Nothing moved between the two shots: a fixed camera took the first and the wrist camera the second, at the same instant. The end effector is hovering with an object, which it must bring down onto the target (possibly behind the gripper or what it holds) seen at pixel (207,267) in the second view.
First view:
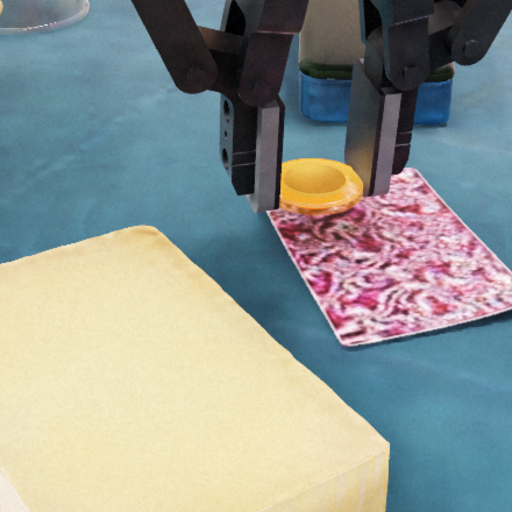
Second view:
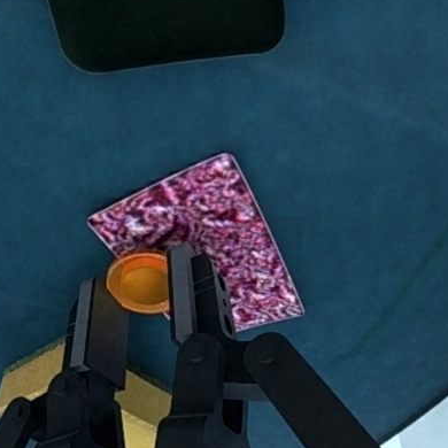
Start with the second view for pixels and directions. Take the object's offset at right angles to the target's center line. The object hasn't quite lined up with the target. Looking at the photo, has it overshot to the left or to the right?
It has overshot to the left.
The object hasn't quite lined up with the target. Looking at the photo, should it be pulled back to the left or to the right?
It should be pulled back to the right.
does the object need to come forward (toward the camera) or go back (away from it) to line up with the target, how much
back, 6.2 mm
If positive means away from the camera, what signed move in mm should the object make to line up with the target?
+6.2 mm
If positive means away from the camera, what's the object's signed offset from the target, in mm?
-6.2 mm
